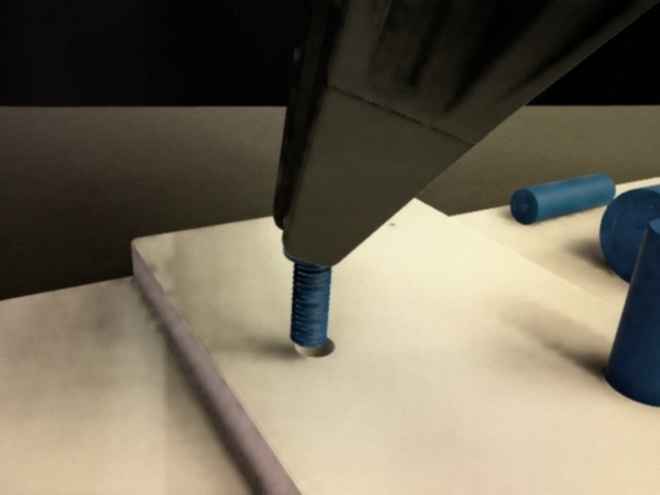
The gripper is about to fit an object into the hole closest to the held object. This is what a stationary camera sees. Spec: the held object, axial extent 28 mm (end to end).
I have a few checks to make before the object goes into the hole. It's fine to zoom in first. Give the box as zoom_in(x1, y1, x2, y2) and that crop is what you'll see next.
zoom_in(240, 230, 420, 410)
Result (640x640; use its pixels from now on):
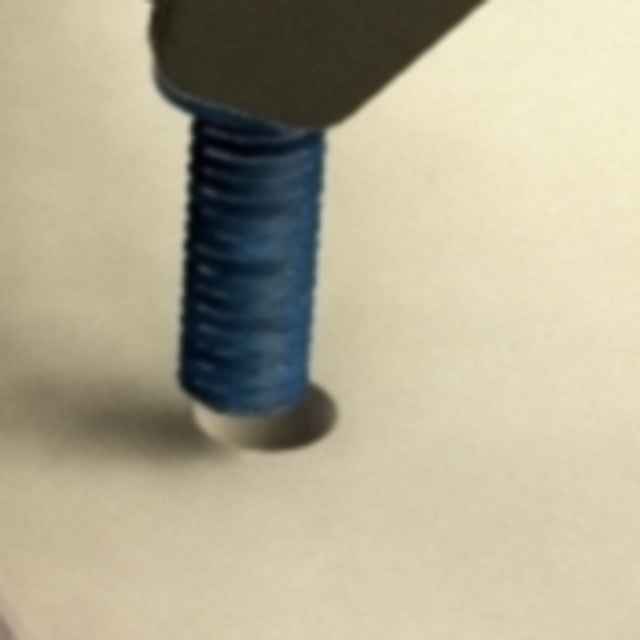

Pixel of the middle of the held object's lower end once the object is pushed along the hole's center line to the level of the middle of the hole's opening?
(239, 446)

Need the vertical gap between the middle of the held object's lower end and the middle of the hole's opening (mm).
5

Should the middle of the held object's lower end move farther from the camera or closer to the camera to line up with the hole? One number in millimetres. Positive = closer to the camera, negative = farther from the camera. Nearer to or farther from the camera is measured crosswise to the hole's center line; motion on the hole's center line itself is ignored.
-4

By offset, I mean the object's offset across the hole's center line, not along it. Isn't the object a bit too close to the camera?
Yes

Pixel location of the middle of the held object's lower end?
(242, 384)

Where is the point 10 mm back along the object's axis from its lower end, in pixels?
(251, 242)

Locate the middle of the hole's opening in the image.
(265, 409)

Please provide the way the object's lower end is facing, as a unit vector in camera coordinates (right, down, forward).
[-0.07, 0.91, 0.40]
